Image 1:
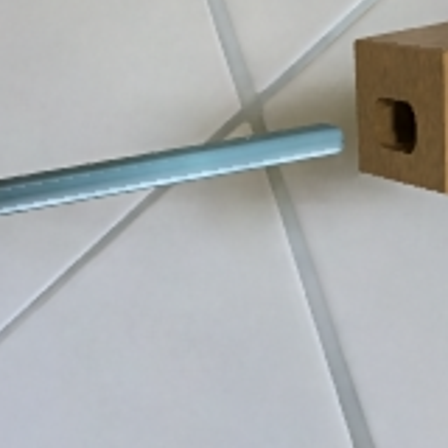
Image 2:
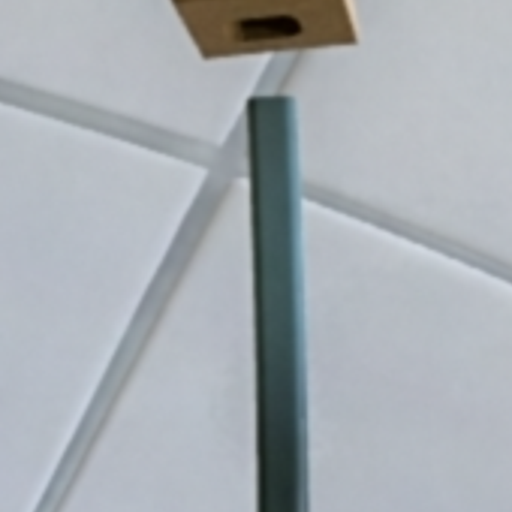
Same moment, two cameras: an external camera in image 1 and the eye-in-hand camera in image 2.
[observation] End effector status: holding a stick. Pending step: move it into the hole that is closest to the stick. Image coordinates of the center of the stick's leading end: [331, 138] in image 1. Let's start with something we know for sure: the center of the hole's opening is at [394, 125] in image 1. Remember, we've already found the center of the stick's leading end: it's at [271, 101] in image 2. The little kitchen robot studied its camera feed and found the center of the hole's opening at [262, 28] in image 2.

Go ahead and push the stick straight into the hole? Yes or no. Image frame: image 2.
No. Swing the stick's back end 4° right, pivoting on its leading end. Then push it straight in.
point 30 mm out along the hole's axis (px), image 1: [121, 185]
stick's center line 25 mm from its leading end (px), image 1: [89, 181]
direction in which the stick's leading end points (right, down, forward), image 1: [0.92, -0.22, 0.33]
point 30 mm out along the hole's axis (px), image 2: [297, 339]
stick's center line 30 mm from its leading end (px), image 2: [282, 421]
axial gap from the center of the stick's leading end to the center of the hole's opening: 7.5 mm
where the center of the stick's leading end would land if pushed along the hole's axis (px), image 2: [262, 28]
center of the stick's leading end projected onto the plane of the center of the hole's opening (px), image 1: [394, 124]
